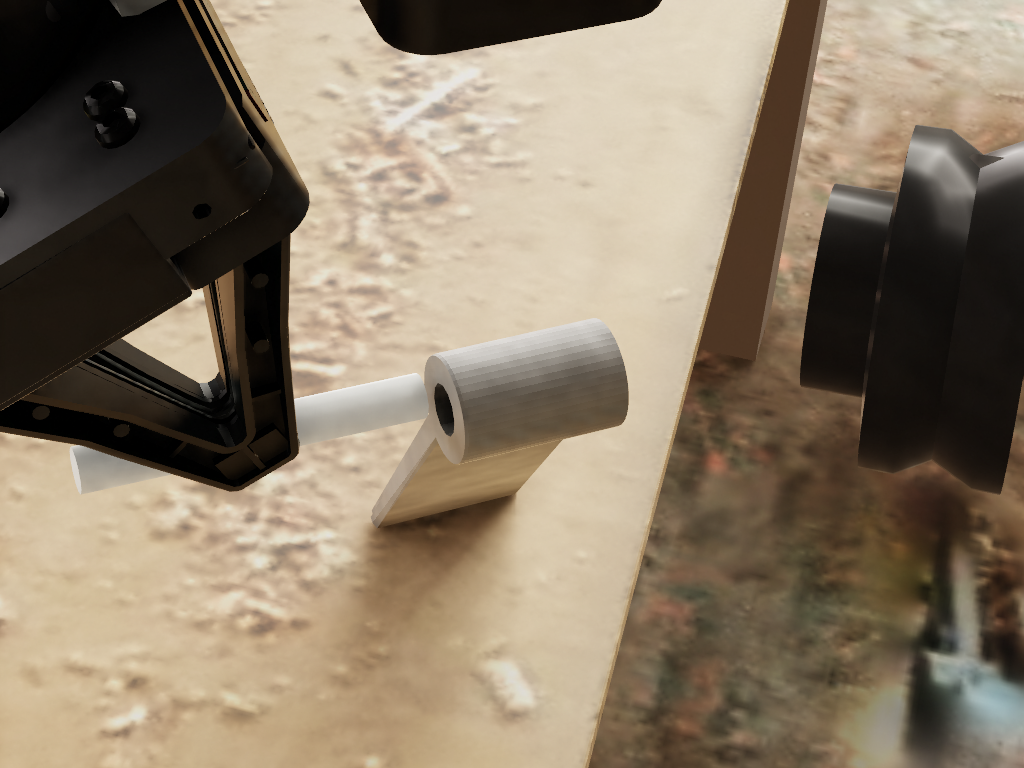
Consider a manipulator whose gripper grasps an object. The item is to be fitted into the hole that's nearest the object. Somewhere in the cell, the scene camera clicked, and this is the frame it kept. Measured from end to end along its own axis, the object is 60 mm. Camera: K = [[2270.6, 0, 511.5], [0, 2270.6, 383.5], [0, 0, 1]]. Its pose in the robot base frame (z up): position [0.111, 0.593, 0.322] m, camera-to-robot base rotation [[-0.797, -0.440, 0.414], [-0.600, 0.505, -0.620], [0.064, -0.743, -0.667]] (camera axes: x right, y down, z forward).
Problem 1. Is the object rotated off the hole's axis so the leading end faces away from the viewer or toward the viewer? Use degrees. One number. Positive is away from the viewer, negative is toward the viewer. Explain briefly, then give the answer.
Leading end at (420, 395)
50 mm back along its center line: (135, 457)
If it were straight, that would be at (137, 461)
The difference has a component of 0.9 px away from the viewer
At about 1.01 px/mm, that's 0.9 / 1.01 = 0.9 mm
Its tail end leans asin(0.9 / 50) = 1° that way, so its leading end points toward the viewer
Answer: -1
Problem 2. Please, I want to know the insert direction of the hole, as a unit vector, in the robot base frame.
[-0.51, -0.86, 0.00]
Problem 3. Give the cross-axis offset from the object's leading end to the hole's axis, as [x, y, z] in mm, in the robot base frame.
[-3.5, 2.1, -0.6]
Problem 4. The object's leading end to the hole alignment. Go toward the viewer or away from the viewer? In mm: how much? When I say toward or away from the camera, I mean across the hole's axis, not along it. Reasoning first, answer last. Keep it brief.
Leading end at (420, 395), hole at (444, 409)
Gap along the axis ≈ 2.7 mm
Pushed straight in, it lands at (435, 392)
Its miss has a component of 4.3 px away from the viewer
Scale that way ≈ 1.72 px/mm
Offset = 4.3 / 1.72 = 2.5 mm
Answer: Toward, 2.5 mm
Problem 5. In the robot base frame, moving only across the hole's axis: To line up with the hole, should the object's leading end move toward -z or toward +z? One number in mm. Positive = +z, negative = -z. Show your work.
Move toward the bottom of the picture ≈ 3.3 mm, along [-0.61, 0.36, -0.71]
Move away from the viewer ≈ -2.5 mm, along [0.61, -0.36, -0.71]
z: 3.3 × -0.71 + -2.5 × -0.71 = -0.6 mm
Answer: -0.6
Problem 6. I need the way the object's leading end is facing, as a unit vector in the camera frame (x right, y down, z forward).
[0.93, -0.20, 0.31]
